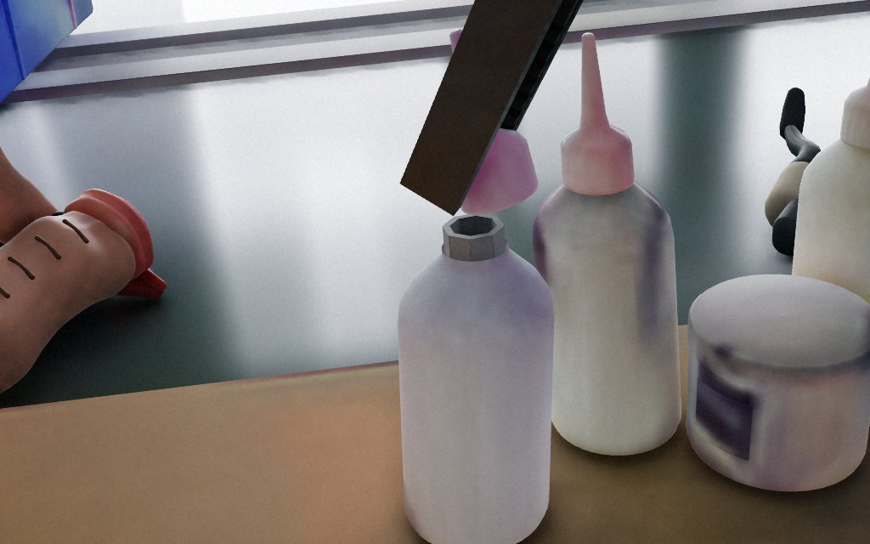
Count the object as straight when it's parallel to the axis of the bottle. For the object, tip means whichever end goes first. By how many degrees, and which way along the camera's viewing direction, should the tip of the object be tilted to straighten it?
8° away from the camera

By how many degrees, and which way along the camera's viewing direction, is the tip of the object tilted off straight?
8° toward the camera

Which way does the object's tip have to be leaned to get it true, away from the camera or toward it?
Away

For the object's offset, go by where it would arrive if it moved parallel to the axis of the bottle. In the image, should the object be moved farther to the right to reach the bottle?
No

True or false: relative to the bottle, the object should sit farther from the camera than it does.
False

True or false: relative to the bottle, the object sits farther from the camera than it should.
True

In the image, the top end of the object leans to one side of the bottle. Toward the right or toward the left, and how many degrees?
Toward the left, 11°

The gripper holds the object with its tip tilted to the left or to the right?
The tip is tilted to the right.

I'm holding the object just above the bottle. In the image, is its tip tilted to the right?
Yes
